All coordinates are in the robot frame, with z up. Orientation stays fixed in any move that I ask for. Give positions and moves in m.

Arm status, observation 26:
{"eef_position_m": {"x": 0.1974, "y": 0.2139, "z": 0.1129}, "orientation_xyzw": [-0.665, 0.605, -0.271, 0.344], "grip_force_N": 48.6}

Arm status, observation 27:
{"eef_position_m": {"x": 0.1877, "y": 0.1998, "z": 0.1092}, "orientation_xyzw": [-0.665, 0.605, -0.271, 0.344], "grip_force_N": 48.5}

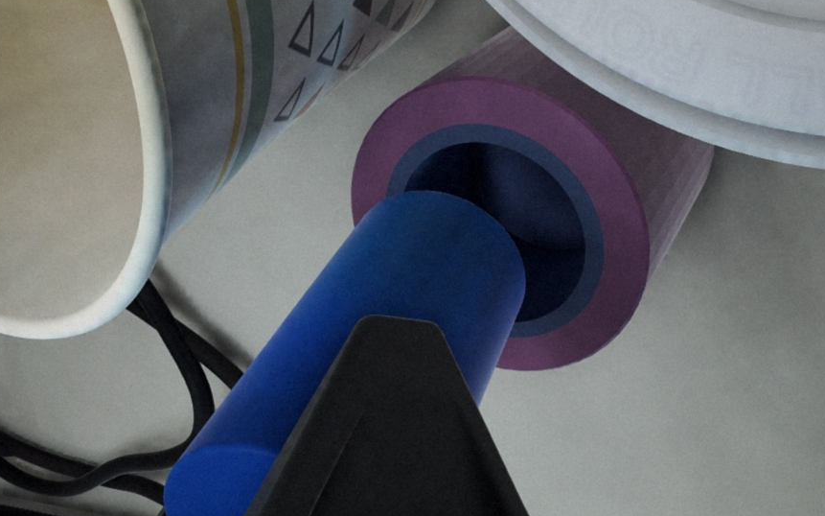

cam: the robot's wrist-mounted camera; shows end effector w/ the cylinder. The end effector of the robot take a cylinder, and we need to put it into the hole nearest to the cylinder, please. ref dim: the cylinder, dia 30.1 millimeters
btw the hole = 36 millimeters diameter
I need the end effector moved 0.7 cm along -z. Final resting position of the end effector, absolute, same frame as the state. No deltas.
{"x": 0.1877, "y": 0.1998, "z": 0.1022}
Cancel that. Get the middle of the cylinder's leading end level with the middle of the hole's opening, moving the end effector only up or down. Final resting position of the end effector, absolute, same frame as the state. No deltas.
{"x": 0.1877, "y": 0.1998, "z": 0.0920}
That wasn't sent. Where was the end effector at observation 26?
{"x": 0.1974, "y": 0.2139, "z": 0.1129}
